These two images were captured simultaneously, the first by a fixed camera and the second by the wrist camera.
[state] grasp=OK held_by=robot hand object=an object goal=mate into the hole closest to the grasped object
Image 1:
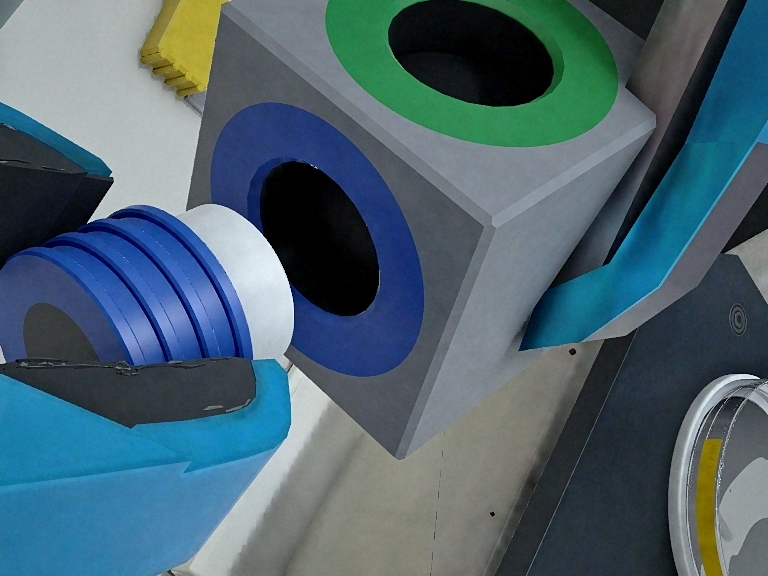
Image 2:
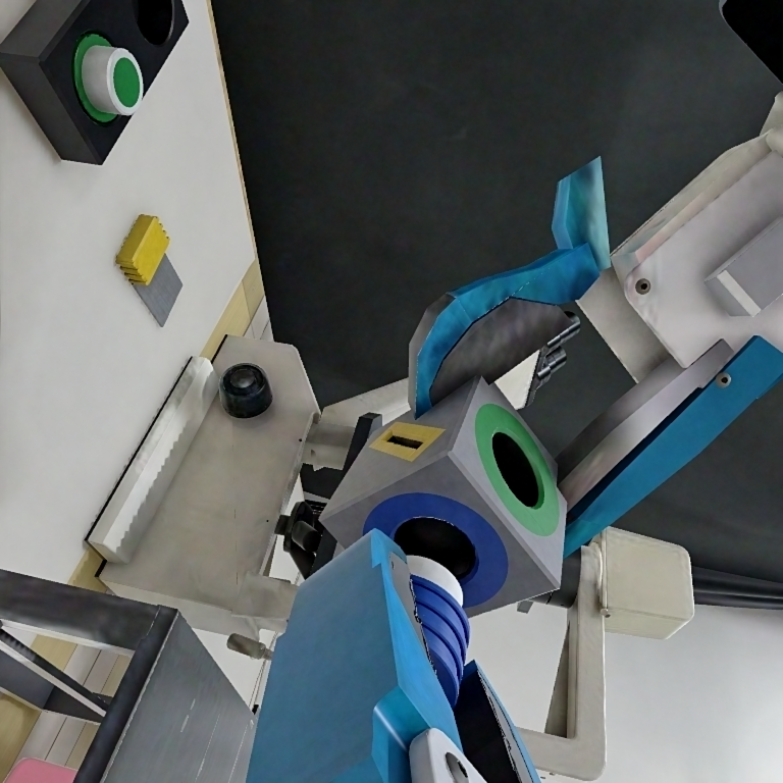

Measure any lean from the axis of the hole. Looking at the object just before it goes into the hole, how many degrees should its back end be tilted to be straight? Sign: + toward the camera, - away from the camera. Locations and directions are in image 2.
-3°
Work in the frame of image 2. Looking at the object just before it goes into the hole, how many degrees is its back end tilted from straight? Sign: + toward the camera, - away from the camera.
+3°
